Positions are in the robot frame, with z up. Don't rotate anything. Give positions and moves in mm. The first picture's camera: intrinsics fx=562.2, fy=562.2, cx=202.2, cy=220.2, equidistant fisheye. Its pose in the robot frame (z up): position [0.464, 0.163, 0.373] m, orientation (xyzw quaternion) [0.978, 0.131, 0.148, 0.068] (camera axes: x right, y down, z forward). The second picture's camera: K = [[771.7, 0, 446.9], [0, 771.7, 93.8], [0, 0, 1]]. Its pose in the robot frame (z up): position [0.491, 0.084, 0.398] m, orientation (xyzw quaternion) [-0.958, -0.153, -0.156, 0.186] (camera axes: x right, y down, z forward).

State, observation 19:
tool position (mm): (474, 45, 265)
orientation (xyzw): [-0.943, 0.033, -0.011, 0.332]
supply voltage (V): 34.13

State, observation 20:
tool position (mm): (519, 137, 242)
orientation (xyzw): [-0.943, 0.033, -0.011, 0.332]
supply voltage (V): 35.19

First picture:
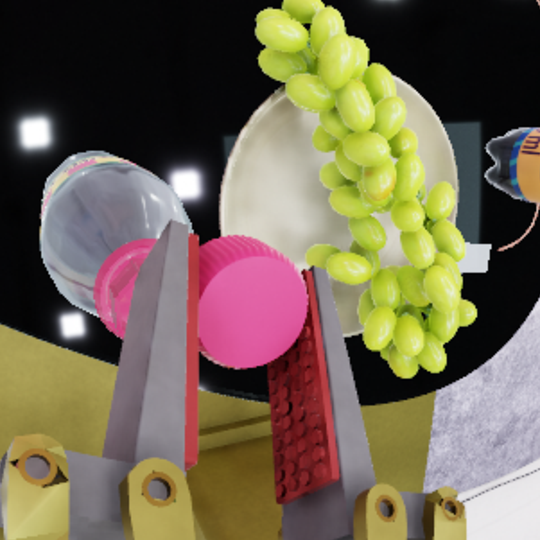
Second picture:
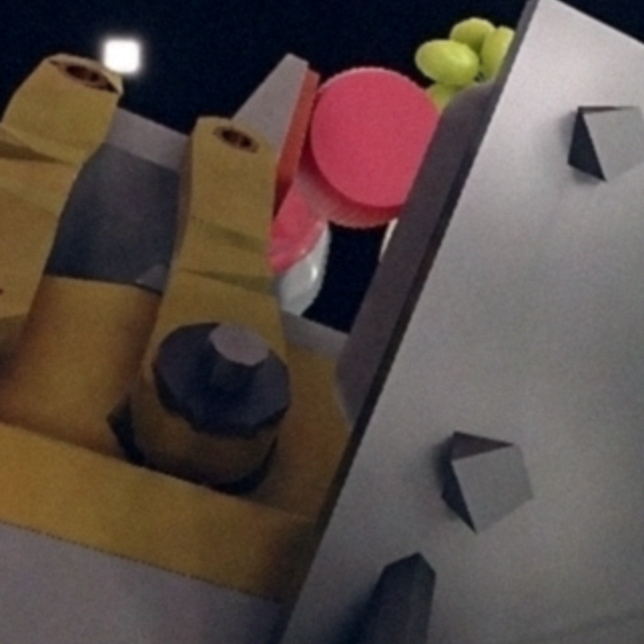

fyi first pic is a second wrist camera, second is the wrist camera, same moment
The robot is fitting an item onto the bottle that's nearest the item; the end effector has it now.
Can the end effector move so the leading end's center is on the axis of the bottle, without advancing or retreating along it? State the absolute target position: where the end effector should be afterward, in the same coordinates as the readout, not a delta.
(505, 126, 242)
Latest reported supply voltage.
35.19 V
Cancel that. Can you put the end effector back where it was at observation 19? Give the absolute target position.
(474, 45, 265)
